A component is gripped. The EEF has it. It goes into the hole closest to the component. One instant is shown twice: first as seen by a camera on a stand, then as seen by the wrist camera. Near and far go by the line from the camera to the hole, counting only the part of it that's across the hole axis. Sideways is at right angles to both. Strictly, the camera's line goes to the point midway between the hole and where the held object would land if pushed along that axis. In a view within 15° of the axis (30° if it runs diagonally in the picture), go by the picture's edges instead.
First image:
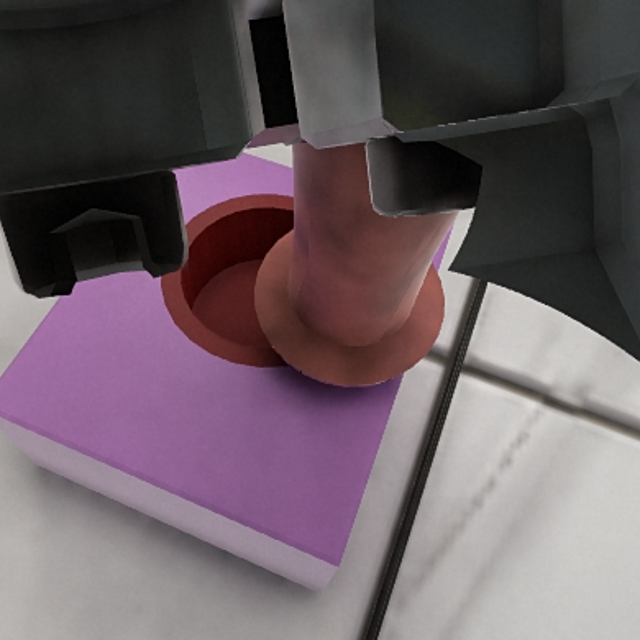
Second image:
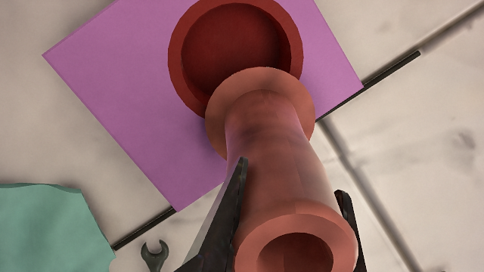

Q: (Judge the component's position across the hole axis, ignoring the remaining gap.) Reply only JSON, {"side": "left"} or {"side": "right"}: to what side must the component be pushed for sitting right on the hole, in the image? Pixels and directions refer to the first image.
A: {"side": "left"}
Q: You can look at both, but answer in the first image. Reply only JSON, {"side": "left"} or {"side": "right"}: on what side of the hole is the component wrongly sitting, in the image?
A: {"side": "right"}
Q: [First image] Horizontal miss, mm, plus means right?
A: 20 mm
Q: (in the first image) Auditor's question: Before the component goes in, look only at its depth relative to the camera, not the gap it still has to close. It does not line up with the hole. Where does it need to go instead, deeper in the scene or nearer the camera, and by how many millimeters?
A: Deeper in the scene, 11 mm
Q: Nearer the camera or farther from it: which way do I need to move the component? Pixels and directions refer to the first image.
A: Farther from it.
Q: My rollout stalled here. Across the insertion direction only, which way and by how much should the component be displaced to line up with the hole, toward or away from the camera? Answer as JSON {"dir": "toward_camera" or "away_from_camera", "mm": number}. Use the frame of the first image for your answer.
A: {"dir": "away_from_camera", "mm": 11}
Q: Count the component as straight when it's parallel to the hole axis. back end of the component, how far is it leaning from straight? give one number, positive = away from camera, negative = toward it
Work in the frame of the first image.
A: -6°
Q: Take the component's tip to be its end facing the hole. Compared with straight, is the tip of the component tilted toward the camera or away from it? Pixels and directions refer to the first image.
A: The tip is tilted 6° away from the camera.
